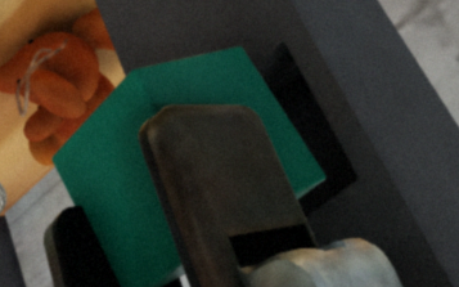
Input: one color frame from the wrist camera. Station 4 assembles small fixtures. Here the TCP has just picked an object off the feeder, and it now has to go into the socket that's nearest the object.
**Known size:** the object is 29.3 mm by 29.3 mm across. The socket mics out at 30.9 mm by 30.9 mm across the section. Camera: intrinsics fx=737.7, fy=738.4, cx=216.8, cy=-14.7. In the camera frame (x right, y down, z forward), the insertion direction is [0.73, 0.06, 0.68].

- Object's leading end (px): [237, 148]
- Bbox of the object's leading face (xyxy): [160, 44, 328, 248]
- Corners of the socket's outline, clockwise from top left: [200, 121], [283, 40], [358, 178], [258, 252]
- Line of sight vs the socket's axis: 43 degrees
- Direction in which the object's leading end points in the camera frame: [0.63, -0.07, 0.77]
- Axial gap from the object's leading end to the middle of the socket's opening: 9.0 mm
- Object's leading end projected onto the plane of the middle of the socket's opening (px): [268, 144]
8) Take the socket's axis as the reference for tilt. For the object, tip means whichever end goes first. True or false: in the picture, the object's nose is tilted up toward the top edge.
True
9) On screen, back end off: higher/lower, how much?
Lower, 9°
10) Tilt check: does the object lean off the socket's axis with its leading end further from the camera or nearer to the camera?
Further
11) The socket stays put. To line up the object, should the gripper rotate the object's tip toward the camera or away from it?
Rotate the tip 5° toward the camera.
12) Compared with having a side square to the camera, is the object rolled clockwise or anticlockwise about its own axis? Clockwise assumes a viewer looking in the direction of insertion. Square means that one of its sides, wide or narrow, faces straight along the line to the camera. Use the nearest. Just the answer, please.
Anticlockwise
